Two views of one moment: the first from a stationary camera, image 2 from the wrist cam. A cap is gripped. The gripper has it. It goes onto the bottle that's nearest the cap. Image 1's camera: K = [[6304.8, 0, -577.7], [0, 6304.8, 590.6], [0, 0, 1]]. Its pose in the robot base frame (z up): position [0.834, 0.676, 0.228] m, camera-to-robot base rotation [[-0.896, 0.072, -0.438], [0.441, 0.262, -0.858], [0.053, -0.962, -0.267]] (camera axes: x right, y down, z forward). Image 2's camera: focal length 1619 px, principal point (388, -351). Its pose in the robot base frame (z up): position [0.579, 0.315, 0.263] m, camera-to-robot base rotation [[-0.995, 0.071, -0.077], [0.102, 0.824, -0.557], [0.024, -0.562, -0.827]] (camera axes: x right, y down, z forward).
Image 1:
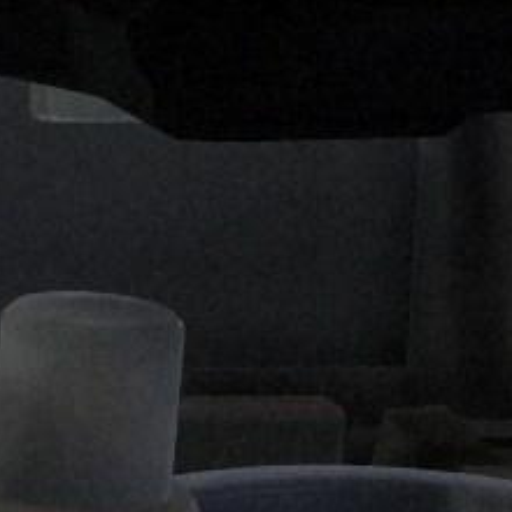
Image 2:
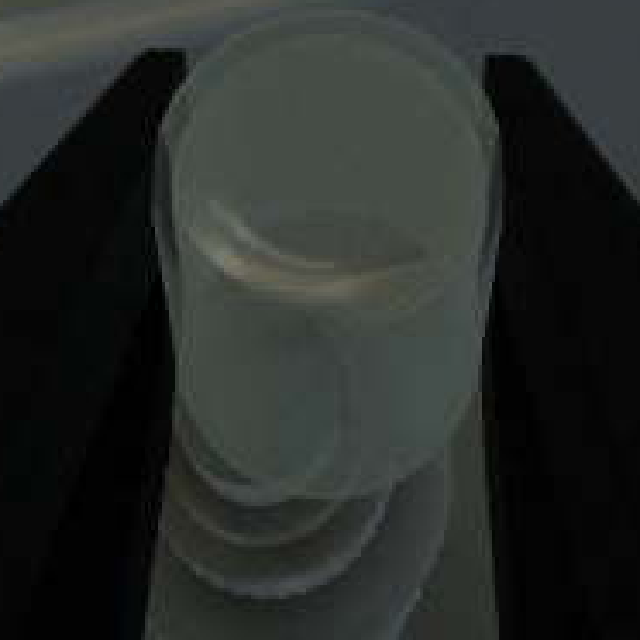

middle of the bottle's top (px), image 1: (94, 309)
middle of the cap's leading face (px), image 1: (176, 120)
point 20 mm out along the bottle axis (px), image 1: (116, 43)
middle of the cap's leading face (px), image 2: (328, 340)
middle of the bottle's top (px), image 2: (255, 386)
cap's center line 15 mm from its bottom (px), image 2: (329, 244)
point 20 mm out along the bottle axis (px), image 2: (241, 331)
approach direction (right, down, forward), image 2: [-0.02, 0.56, 0.83]
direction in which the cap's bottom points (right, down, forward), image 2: [-0.03, 0.71, 0.70]
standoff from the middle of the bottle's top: 14.0 mm
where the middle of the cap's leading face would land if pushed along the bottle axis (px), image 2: (330, 377)
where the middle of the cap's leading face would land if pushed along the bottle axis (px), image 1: (160, 305)
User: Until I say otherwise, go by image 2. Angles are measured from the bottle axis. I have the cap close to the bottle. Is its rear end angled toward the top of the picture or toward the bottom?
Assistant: Top
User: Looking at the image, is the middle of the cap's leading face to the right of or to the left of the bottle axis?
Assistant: right
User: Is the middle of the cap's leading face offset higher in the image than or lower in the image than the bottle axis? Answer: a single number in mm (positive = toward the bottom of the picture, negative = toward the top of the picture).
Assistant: -0.7
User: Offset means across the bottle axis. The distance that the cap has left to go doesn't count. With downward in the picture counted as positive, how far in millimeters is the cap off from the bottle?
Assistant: -0.7 mm
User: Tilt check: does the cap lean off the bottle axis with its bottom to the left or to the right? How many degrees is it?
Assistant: 0°
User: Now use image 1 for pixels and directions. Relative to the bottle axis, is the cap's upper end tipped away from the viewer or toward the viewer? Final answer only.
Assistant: away
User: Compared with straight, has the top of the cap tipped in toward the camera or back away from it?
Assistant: It has tipped 10 degrees back away from the camera.
